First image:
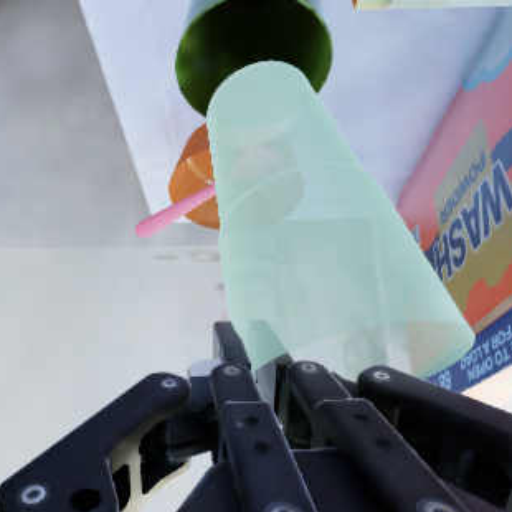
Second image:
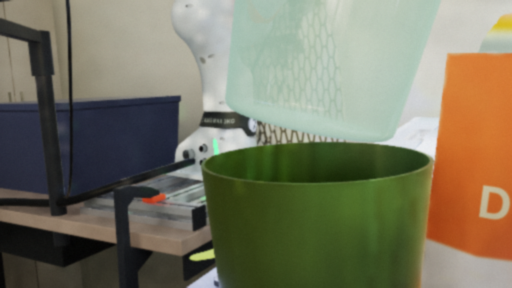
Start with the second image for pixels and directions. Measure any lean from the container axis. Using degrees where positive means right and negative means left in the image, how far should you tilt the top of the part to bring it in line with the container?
-14°
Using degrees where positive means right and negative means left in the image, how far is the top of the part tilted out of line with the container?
14°
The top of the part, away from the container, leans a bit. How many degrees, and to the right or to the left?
14° to the right
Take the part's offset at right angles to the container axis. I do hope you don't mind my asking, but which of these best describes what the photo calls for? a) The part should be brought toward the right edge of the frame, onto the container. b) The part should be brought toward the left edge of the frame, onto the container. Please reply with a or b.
a
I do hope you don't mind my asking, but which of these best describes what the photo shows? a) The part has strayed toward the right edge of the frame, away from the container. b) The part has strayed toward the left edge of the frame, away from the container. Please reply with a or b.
b
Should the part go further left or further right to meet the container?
right
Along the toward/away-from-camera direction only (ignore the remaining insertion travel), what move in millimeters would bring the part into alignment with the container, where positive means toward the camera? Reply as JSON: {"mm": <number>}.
{"mm": -12}
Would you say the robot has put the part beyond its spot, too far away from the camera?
No
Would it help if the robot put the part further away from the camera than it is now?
Yes
